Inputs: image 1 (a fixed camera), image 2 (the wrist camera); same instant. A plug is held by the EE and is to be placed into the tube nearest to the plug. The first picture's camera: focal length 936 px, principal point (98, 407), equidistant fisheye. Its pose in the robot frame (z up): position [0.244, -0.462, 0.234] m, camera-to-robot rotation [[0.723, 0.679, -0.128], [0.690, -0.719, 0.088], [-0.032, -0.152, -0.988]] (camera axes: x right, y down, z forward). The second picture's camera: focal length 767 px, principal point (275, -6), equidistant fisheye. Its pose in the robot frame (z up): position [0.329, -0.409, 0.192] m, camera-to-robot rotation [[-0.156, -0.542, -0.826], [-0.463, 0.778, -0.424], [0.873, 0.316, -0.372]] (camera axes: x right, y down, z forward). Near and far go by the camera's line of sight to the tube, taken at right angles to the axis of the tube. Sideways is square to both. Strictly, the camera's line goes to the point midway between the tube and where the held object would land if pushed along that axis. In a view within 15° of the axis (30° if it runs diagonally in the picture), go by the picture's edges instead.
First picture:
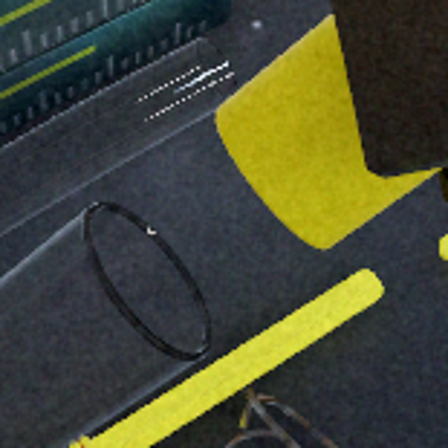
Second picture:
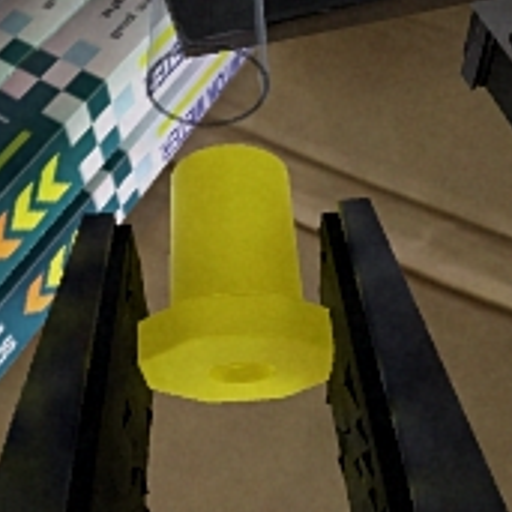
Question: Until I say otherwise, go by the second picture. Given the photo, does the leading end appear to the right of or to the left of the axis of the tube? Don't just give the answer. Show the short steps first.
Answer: Leading end at (229, 177), tube at (207, 89)
Gap along the axis ≈ 16.4 mm
Pushed straight in, it lands at (226, 88)
Its miss has a component of 19.3 px to the right
Scale that way ≈ 6.61 px/mm
Offset = 19.3 / 6.61 = 2.9 mm
Answer: Right

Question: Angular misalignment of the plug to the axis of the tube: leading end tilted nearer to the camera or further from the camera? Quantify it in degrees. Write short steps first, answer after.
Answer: Leading end at (229, 177)
20 mm back along its center line: (237, 309)
If it were straight, that would be at (234, 308)
The difference has a component of 1.7 px further from the camera
At about 3.42 px/mm, that's 1.7 / 3.42 = 0.5 mm
Its rear end leans asin(0.5 / 20) = 1° that way, so its leading end points nearer to the camera
Answer: 1° nearer

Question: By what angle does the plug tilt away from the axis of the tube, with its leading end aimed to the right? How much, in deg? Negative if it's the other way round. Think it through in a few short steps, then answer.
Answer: Leading end at (229, 177)
20 mm back along its center line: (237, 309)
If it were straight, that would be at (234, 308)
The difference has a component of 2.3 px to the right
At about 8.2 px/mm, that's 2.3 / 8.2 = 0.3 mm
Its rear end leans asin(0.3 / 20) = 1° that way, so its leading end points to the left
Answer: -1
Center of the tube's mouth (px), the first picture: (152, 277)
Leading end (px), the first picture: (272, 178)
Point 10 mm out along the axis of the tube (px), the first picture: (230, 220)
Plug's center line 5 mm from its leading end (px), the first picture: (315, 145)
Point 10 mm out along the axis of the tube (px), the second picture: (207, 141)
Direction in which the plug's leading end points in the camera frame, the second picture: [-0.08, -0.68, 0.73]
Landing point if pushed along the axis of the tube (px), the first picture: (138, 277)

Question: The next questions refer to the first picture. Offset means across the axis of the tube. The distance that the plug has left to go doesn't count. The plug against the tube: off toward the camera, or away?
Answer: toward the camera

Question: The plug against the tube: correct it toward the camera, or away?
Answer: away
